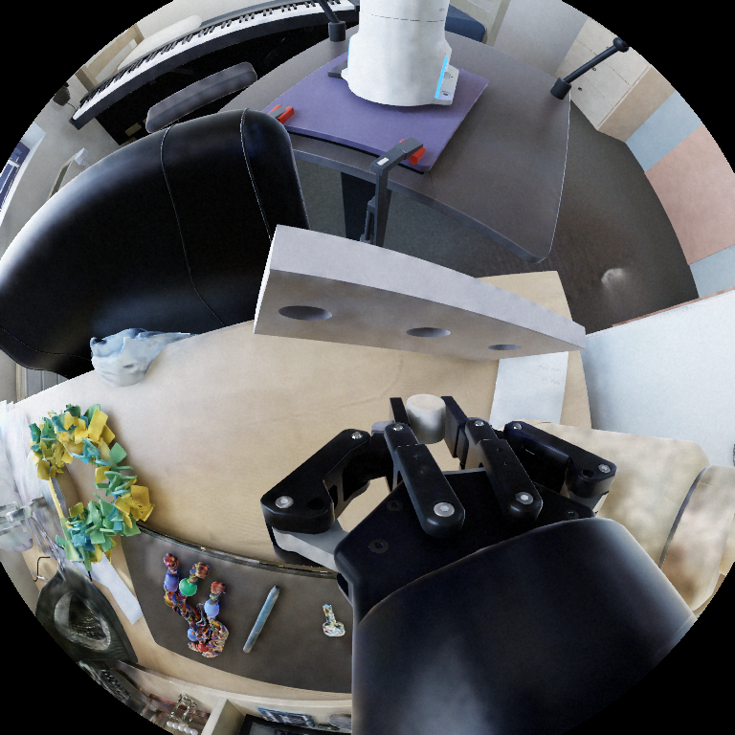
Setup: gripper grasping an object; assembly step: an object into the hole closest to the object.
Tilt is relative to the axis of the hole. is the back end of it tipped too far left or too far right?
left
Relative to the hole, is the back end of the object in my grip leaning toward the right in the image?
No
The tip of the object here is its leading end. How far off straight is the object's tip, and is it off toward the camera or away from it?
23°, toward the camera
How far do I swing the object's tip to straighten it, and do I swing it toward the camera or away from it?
23°, away from the camera
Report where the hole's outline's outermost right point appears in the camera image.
(450, 333)
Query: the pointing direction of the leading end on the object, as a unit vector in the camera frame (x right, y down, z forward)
[0.02, -0.95, -0.31]
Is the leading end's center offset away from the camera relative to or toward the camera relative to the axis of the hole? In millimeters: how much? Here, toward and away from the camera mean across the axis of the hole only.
Unclear from this view: somewhere between 10.0 mm toward and 2.0 mm away. I'd look again from closer, or from another side.
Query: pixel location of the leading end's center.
(426, 401)
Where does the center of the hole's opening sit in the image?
(428, 332)
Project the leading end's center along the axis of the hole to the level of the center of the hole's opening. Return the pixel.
(428, 332)
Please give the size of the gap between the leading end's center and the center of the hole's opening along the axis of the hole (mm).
38.6
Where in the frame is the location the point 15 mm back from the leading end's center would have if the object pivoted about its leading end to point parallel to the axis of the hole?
(425, 427)
